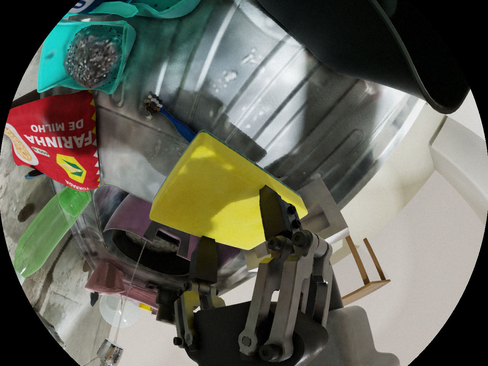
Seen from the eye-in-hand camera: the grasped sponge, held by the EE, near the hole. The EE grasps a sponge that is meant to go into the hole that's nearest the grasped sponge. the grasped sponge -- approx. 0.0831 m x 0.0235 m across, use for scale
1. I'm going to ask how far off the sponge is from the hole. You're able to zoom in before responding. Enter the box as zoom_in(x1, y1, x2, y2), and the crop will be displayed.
zoom_in(160, 90, 400, 330)
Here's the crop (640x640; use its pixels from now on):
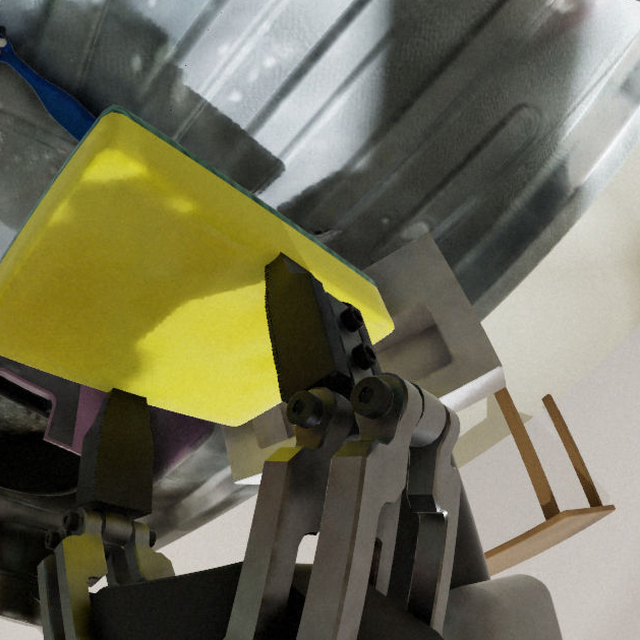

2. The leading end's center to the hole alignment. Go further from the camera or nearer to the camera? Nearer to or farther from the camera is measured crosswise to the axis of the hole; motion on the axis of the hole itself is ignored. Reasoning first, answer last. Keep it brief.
Leading end at (303, 361), hole at (340, 380)
Gap along the axis ≈ 10.9 mm
Pushed straight in, it lands at (315, 367)
Its miss has a component of 29.0 px further from the camera
Scale that way ≈ 2.14 px/mm
Offset = 29.0 / 2.14 = 13.6 mm
Answer: nearer

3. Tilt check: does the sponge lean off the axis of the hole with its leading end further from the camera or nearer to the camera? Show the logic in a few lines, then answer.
Leading end at (303, 361)
50 mm back along its center line: (209, 321)
If it were straight, that would be at (232, 323)
The difference has a component of 23.1 px further from the camera
At about 2.32 px/mm, that's 23.1 / 2.32 = 10.0 mm
Its rear end leans asin(10.0 / 50) = 12° that way, so its leading end points nearer to the camera
Answer: nearer

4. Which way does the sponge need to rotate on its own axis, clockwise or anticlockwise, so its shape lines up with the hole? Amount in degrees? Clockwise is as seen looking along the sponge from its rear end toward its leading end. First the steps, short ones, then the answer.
Across its leading end, its midline runs from (234, 404) to (385, 305)
Matched to the hole, that would run from (233, 402) to (387, 307)
So it's rolled about 2° anticlockwise
Answer: clockwise, 2 degrees

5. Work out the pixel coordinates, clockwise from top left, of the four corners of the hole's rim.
(244, 391), (424, 299), (454, 361), (259, 450)

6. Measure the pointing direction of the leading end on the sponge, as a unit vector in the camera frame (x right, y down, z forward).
[0.73, 0.42, 0.54]

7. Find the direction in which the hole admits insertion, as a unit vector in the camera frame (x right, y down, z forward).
[0.58, 0.43, 0.69]
